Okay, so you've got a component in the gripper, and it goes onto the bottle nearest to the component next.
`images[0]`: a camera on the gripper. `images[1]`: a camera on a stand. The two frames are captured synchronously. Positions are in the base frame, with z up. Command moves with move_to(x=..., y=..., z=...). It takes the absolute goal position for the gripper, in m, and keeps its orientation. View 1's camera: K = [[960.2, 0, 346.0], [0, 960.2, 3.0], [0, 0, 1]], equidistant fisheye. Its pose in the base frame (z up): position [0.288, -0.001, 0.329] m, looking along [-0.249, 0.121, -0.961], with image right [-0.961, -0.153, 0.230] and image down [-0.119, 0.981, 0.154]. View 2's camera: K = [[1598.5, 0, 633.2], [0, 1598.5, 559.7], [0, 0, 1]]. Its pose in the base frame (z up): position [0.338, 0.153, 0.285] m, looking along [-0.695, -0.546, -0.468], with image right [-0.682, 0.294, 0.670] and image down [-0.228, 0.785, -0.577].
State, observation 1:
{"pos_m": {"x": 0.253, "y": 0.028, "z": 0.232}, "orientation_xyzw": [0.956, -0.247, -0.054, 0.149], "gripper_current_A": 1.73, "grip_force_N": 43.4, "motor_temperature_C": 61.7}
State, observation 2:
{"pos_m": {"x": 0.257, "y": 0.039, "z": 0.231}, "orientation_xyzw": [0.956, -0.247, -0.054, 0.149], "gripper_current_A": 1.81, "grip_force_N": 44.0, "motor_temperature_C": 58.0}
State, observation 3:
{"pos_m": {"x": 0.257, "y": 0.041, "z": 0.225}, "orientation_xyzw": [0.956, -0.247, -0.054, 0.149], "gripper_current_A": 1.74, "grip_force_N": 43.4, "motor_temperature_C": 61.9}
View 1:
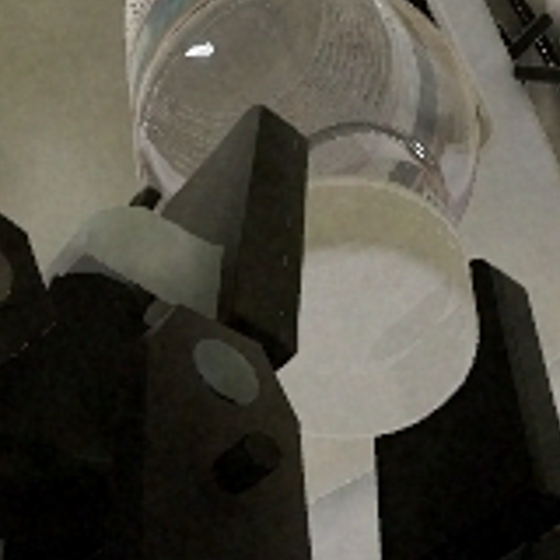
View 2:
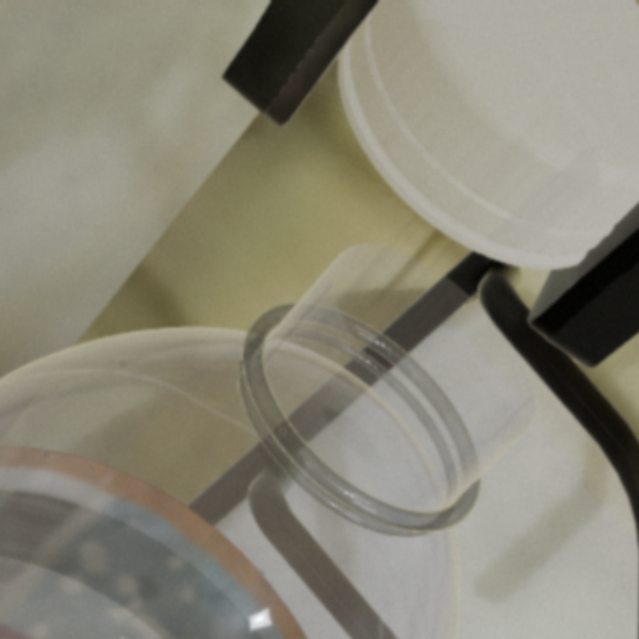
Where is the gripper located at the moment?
{"x": 0.257, "y": 0.041, "z": 0.225}

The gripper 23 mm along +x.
move_to(x=0.280, y=0.041, z=0.225)

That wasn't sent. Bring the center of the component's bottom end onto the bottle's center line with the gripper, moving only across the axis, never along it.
move_to(x=0.247, y=0.044, z=0.225)
